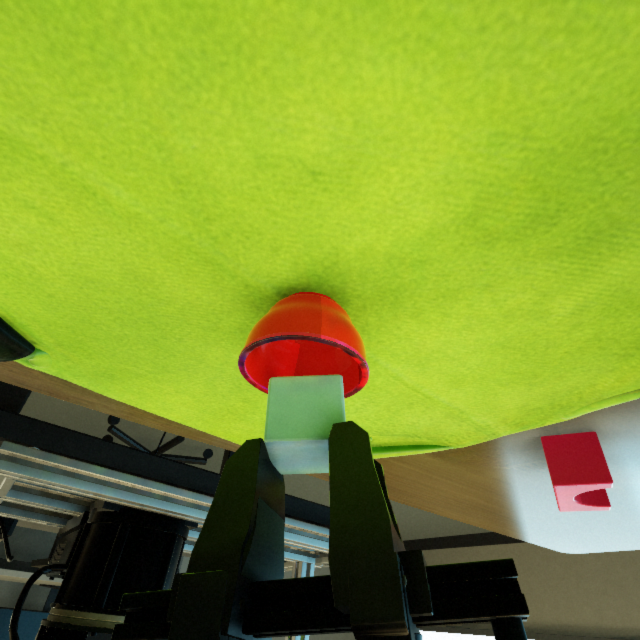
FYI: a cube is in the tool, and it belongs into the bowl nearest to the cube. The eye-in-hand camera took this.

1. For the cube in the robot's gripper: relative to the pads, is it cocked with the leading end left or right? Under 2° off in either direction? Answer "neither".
neither
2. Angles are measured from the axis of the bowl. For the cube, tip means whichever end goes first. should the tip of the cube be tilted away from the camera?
no
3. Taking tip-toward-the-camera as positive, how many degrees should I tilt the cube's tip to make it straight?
7 degrees
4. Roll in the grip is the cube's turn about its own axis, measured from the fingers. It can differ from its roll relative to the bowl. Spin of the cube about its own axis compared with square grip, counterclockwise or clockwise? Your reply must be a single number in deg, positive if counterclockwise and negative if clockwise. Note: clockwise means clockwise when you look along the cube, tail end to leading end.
-14
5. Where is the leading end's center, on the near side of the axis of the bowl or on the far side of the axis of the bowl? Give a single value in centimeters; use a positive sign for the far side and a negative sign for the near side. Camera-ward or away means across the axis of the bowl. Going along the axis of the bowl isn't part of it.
0.02
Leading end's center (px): [307, 394]
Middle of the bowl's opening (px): [303, 373]
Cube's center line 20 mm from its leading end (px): [307, 447]
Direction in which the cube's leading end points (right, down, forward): [-0.02, -0.72, 0.69]
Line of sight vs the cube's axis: 56°
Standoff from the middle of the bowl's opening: 0.78 cm
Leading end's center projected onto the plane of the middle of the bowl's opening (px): [310, 374]
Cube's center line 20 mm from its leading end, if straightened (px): [301, 450]
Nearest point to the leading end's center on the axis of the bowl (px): [300, 393]
